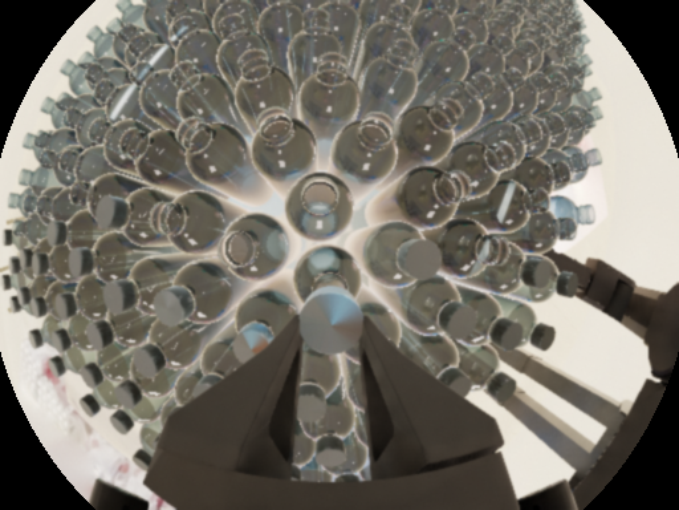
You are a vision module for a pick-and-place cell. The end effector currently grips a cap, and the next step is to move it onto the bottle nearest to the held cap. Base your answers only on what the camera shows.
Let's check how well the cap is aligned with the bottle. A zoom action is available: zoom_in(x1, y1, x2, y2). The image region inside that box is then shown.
zoom_in(270, 220, 410, 360)
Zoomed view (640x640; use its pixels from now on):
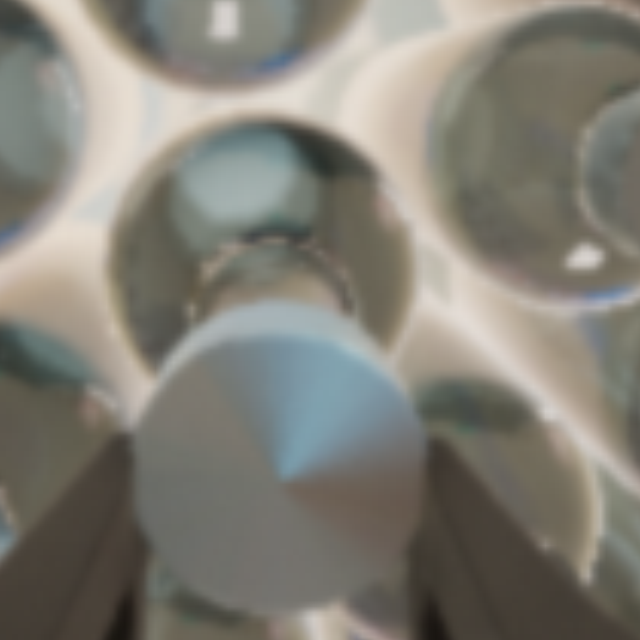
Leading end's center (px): (279, 430)
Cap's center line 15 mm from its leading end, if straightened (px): (288, 477)
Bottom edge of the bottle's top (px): (278, 420)
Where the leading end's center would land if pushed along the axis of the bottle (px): (263, 344)

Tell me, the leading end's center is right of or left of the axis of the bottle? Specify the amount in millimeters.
Left, 2.1 mm
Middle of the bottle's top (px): (278, 337)
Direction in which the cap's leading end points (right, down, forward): [-0.03, -0.04, 1.00]

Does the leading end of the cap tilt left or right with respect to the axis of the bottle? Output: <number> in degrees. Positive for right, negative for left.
3
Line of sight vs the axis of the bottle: 13°
